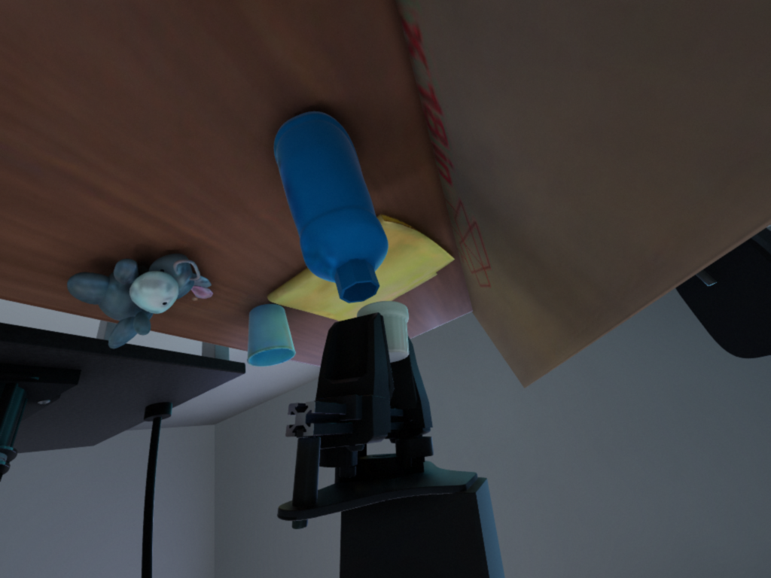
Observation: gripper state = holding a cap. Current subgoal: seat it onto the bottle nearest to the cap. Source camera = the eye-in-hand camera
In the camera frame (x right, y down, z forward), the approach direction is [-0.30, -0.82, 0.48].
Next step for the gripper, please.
Tilt the cap's tail end 11° to the right, pivoting on its leading end. Shift the cap 0.0077 m to the left and 0.0087 m toward the viewer. Then guide it straight on.
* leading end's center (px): (382, 311)
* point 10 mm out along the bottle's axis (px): (365, 309)
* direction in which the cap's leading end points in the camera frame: [-0.11, -0.87, 0.49]
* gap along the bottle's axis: 0.0099 m
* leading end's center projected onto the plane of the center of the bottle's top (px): (376, 295)
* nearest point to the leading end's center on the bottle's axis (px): (365, 309)
